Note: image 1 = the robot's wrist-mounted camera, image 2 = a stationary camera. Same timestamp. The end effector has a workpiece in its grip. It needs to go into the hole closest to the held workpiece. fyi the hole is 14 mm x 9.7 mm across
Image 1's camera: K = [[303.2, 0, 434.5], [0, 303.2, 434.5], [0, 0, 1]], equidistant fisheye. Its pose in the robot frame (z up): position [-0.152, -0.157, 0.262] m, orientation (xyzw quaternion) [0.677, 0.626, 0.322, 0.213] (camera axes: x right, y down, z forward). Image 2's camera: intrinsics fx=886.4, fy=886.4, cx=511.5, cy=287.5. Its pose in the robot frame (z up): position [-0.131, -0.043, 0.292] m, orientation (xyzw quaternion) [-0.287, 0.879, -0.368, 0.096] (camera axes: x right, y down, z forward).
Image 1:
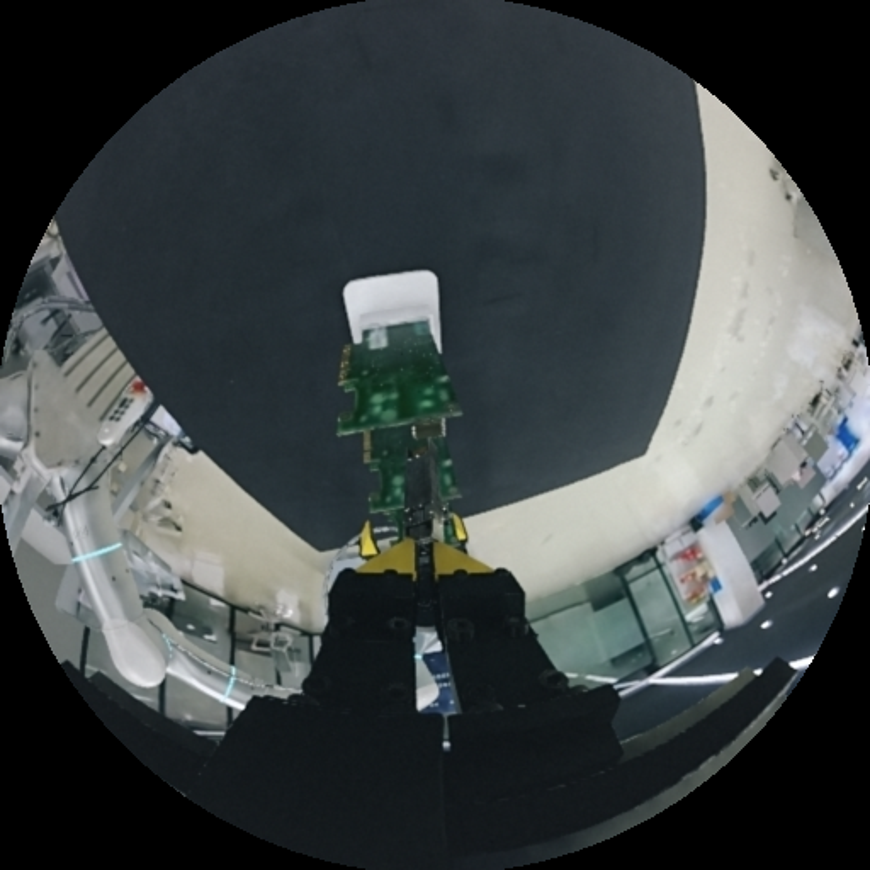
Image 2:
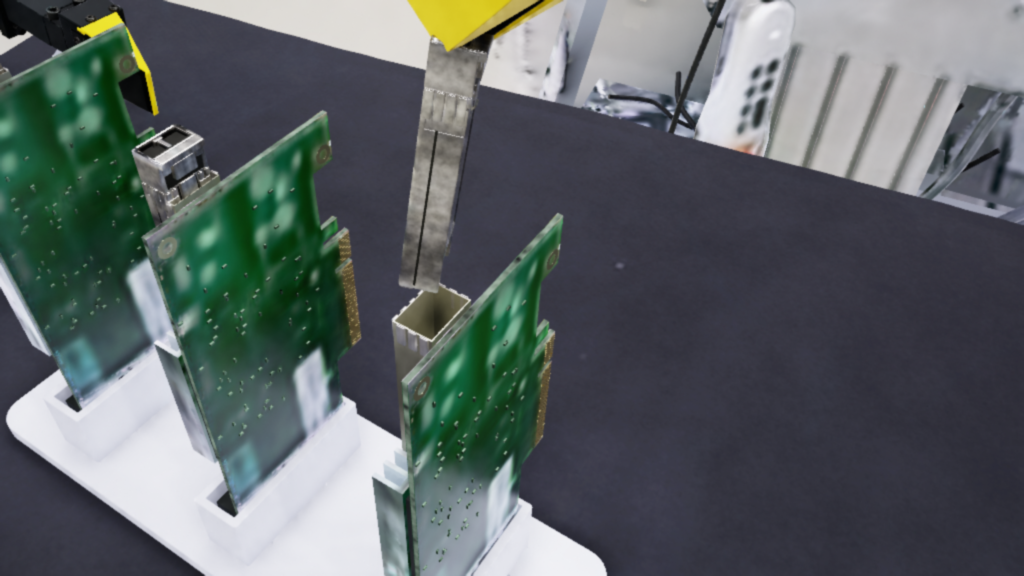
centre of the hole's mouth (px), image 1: (428, 430)
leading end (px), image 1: (421, 446)
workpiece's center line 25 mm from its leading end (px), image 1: (422, 484)
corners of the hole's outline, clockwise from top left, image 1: (413, 426), (442, 421), (442, 435), (415, 439)
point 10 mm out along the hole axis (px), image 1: (431, 445)
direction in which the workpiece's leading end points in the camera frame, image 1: [-0.04, -0.64, 0.77]
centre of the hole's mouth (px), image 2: (432, 310)
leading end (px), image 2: (423, 271)
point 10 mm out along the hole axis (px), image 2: (431, 277)
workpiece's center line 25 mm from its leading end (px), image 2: (438, 177)
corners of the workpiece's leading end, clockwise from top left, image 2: (411, 247), (449, 256), (436, 296), (397, 287)
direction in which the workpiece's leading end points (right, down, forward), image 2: [-0.18, 0.73, 0.66]
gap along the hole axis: 4.8 mm
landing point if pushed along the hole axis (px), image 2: (424, 287)
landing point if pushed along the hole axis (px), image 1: (420, 440)
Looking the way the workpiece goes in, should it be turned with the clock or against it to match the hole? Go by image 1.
With it
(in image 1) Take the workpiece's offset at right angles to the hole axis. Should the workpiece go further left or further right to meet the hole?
right
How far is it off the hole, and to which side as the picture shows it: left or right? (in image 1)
5.1 mm to the left
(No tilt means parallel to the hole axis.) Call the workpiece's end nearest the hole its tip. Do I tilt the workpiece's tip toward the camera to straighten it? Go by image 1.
Yes.
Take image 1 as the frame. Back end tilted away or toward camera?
toward
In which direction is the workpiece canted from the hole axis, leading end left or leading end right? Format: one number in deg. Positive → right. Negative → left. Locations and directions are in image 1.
+7
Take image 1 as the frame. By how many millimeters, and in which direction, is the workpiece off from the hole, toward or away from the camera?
5.2 mm away from the camera
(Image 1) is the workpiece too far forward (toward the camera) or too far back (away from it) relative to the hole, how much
too far back, 5.2 mm
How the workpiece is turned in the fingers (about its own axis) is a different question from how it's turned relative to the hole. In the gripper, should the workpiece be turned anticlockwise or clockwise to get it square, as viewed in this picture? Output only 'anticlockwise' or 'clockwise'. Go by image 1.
clockwise
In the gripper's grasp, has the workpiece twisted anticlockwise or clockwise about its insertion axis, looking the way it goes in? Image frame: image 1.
Anticlockwise
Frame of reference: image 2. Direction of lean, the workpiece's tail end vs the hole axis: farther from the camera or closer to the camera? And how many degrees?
2° farther
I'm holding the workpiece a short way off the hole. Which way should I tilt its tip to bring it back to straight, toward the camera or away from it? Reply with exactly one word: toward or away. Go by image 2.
away
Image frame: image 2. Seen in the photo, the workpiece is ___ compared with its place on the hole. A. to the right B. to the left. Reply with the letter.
B
